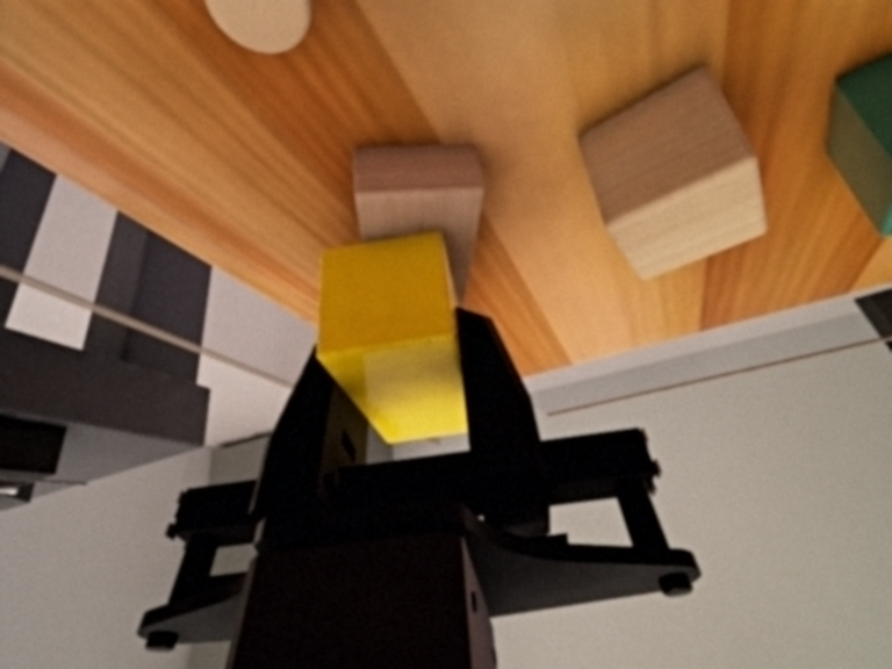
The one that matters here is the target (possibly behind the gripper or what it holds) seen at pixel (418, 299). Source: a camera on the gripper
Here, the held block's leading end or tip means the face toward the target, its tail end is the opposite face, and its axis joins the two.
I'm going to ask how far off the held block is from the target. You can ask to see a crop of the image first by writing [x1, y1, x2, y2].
[200, 40, 610, 450]
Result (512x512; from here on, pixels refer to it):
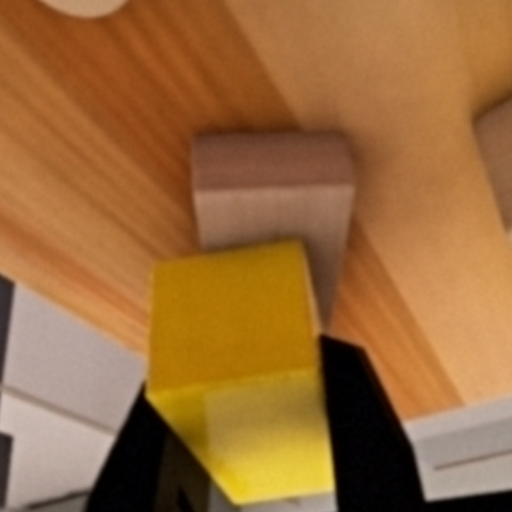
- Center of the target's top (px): (273, 324)
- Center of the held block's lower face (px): (258, 335)
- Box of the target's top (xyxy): [190, 186, 359, 403]
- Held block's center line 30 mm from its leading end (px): (266, 452)
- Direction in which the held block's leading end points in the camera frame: [-0.10, -0.86, 0.51]
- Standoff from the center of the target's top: 3 mm
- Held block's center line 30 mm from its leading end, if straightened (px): (269, 455)
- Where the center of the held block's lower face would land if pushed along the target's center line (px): (257, 324)
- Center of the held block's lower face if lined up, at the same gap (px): (274, 334)
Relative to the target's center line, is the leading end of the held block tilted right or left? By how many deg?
Right, 1°
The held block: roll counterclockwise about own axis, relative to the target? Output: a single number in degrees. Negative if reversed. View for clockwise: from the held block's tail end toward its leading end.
11
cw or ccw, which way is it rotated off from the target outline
ccw
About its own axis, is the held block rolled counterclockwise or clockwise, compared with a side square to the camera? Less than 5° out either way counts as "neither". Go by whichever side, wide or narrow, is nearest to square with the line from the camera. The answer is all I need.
Counterclockwise
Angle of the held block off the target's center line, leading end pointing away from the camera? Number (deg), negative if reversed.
4
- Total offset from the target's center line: 4 mm
